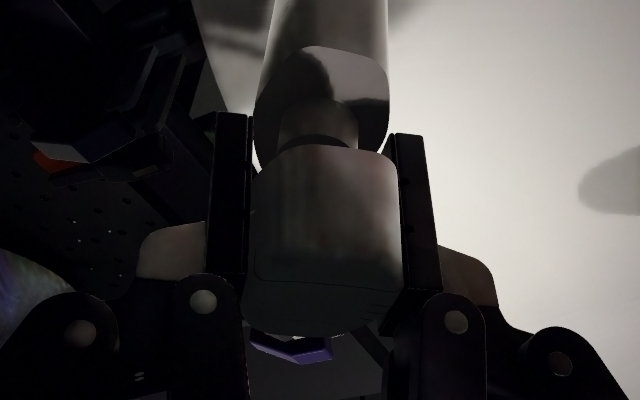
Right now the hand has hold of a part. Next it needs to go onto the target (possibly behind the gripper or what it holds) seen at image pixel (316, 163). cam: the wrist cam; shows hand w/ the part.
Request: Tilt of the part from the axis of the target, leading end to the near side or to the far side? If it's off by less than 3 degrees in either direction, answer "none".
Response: Near side
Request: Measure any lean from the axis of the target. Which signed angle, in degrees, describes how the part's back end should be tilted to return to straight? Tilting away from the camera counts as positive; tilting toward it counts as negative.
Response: -10°
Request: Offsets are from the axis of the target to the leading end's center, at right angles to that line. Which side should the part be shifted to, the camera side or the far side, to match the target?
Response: The far side, 2.8 mm.
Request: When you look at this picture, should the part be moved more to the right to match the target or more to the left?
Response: left
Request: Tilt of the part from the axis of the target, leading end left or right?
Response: Left
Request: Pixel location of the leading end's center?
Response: (317, 205)
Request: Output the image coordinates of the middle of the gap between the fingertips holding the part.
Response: (314, 151)
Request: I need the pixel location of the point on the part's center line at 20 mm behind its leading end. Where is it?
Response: (317, 297)
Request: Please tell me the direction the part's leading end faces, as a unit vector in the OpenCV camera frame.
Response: [0.00, -0.88, 0.48]
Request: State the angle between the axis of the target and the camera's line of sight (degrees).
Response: 48 degrees
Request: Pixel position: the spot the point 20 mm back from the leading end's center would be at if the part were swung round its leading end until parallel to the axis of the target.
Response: (311, 289)
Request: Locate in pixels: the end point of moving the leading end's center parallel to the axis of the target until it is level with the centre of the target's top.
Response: (320, 155)
